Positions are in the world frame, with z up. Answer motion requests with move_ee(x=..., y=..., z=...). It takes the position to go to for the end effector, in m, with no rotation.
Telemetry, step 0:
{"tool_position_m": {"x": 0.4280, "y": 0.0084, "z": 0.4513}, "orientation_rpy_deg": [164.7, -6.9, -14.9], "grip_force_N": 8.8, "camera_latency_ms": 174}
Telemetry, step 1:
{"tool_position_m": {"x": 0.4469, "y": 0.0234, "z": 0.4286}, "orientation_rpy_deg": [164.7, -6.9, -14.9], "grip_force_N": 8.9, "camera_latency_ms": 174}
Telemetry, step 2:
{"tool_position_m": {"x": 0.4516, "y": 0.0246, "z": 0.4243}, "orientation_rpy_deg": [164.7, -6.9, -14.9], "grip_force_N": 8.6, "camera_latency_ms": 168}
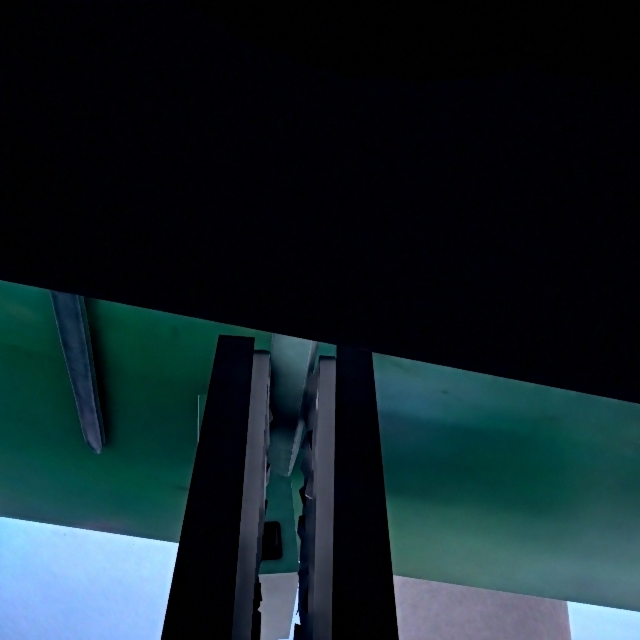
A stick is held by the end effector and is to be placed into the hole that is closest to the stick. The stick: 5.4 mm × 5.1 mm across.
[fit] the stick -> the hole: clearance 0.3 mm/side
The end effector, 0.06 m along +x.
move_ee(x=0.5116, y=0.0246, z=0.4243)
